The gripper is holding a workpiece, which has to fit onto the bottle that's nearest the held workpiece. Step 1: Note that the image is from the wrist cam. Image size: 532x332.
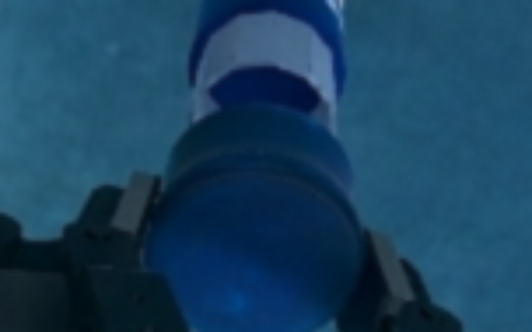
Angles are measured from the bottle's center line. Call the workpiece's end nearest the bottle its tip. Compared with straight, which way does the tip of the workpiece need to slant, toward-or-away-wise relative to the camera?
Toward the camera
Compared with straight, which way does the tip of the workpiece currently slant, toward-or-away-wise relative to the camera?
Away from the camera
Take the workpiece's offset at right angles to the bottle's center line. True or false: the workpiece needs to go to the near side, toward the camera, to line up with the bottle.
True
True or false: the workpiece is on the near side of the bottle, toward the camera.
False
